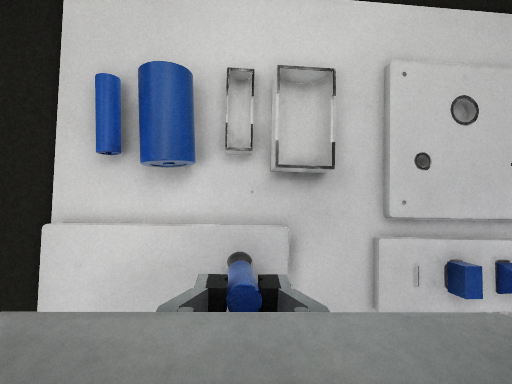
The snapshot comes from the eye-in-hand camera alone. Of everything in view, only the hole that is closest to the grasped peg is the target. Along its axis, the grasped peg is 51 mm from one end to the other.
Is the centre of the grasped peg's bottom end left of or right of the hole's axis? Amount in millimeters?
1 mm right
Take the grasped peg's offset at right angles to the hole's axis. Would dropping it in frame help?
No
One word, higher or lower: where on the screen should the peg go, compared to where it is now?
higher
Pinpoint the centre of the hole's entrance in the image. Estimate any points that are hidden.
(239, 265)
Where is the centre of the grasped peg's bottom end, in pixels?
(240, 272)
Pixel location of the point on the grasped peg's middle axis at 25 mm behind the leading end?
(241, 284)
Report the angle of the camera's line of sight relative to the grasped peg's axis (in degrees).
14.3
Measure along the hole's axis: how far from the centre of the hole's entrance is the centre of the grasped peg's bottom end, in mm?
Unclear from nearly end-on: about 0 to 6 mm. A side view would settle it.
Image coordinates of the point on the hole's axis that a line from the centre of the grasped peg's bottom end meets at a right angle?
(239, 266)
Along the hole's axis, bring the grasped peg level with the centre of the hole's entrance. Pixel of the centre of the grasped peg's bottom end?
(240, 271)
